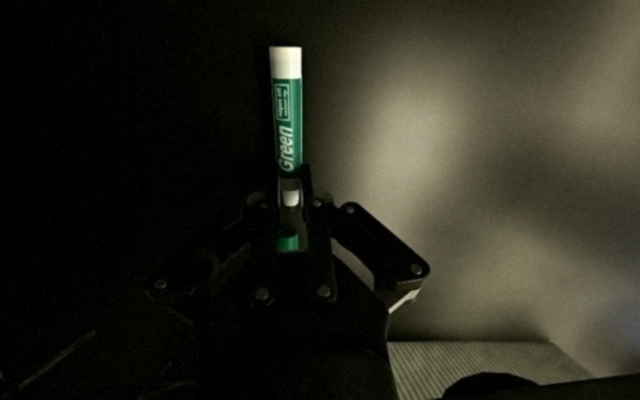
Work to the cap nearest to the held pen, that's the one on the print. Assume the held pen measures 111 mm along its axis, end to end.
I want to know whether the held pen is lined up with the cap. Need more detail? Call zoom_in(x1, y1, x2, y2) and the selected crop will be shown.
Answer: zoom_in(220, 150, 330, 260)
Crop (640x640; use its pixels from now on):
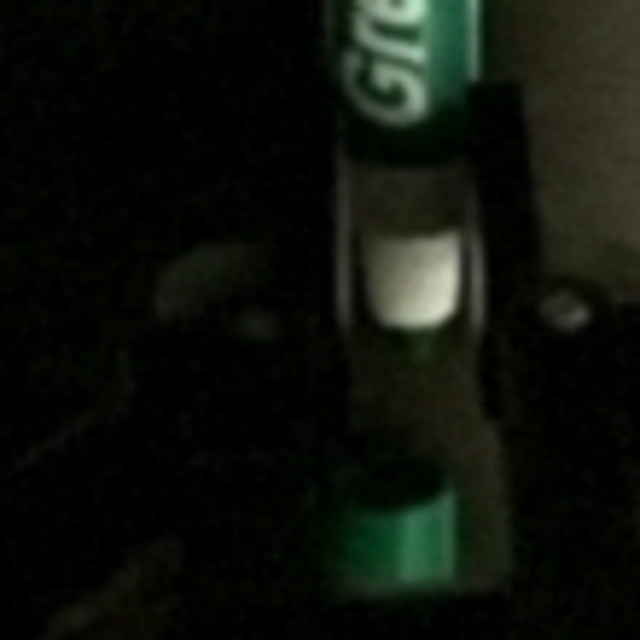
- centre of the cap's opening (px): (390, 481)
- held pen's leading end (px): (414, 354)
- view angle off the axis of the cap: 59.9 deg
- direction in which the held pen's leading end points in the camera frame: [-0.02, 0.88, 0.47]
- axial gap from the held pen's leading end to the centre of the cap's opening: 17.4 mm
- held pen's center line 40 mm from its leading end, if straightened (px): (410, 59)
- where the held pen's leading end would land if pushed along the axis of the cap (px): (416, 469)
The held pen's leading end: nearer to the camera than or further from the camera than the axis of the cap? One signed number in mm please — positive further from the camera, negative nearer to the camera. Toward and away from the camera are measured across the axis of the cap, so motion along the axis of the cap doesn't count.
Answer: 3.1
